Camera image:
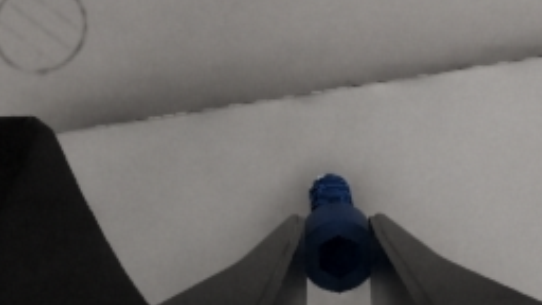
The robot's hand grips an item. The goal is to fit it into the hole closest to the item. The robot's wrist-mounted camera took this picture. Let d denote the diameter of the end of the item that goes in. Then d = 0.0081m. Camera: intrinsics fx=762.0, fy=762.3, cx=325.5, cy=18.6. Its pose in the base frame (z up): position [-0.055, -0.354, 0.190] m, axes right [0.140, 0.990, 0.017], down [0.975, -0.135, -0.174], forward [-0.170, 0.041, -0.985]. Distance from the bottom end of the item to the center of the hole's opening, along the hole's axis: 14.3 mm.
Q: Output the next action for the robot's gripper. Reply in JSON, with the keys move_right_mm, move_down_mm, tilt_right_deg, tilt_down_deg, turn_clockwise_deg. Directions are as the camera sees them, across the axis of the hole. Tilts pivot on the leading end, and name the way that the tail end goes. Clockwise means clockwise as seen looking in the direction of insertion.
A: {"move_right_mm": 0.2, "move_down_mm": 1.1, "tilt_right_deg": -2, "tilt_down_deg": -18, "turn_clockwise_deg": 0}

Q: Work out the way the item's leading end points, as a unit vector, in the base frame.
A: [-0.31, 0.01, -0.95]

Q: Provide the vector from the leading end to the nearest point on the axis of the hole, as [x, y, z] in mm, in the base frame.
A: [1.2, 0.0, 0.0]

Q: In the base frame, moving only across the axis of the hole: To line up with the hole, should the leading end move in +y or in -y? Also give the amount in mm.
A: 0.0 mm

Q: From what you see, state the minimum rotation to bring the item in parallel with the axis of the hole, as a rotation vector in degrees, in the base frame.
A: [-1, -18, 0]
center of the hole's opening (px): [329, 195]
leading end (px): [330, 193]
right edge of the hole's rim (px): [350, 195]
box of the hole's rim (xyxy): [308, 174, 350, 216]
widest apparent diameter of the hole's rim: 42 px
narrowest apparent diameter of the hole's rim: 41 px
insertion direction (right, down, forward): [-0.02, 0.17, 0.98]
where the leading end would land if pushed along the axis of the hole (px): [328, 189]
